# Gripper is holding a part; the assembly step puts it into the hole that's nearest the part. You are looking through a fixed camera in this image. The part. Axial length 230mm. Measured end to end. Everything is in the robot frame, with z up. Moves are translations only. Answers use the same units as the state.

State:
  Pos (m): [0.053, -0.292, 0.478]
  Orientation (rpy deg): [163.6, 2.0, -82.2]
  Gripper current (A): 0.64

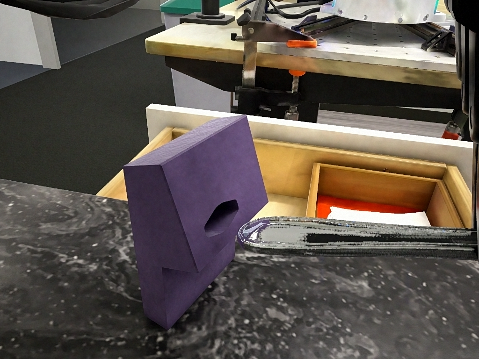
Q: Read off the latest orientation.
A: [163.6, 2.0, -82.2]
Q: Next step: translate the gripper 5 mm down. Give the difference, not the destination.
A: [0.000, 0.000, -0.005]
